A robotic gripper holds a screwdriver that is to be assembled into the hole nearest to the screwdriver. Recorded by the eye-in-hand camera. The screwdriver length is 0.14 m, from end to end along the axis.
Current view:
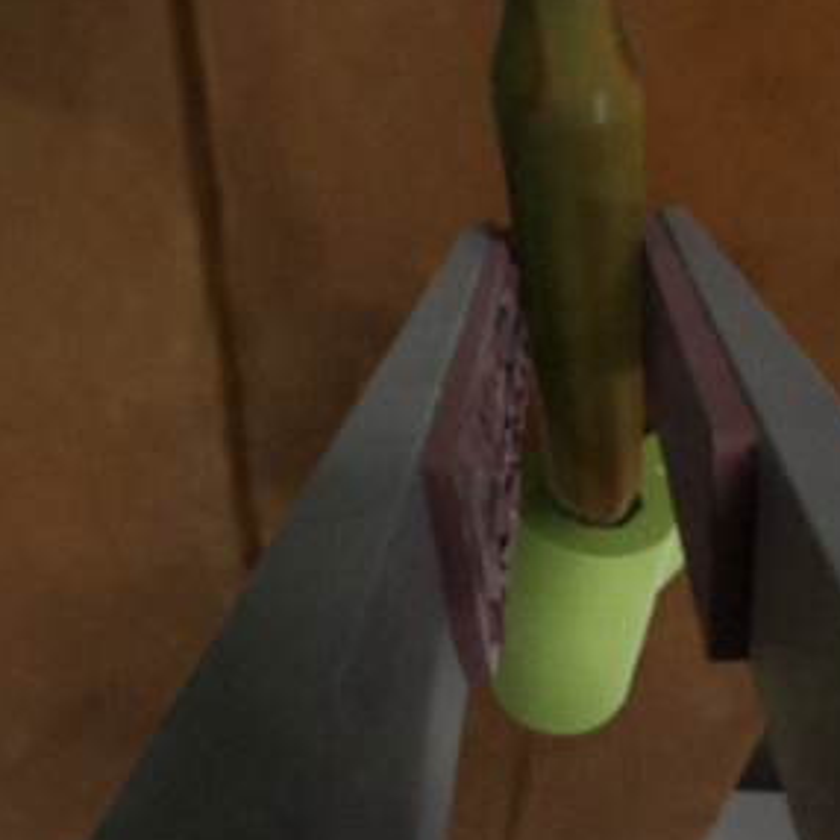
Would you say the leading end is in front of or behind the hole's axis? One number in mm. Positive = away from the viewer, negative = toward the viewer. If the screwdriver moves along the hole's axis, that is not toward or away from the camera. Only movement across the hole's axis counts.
-4.7
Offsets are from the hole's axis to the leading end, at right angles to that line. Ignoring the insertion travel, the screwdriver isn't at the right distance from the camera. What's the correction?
Move it farther from the camera.
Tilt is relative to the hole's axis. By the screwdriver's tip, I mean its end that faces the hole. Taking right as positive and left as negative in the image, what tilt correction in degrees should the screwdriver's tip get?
-10°
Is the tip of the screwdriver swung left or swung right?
It's swung right.
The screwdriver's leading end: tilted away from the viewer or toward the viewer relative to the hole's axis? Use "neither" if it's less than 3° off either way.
Away
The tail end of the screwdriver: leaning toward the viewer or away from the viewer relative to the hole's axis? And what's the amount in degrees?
Toward, 10°
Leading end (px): (598, 508)
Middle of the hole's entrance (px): (595, 493)
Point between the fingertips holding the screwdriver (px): (581, 294)
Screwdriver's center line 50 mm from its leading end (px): (577, 246)
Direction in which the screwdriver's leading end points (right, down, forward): [0.05, 0.72, 0.69]
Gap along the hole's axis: 1.2 mm
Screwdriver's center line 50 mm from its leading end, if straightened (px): (659, 223)
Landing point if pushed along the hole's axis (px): (597, 513)
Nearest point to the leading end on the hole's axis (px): (596, 488)
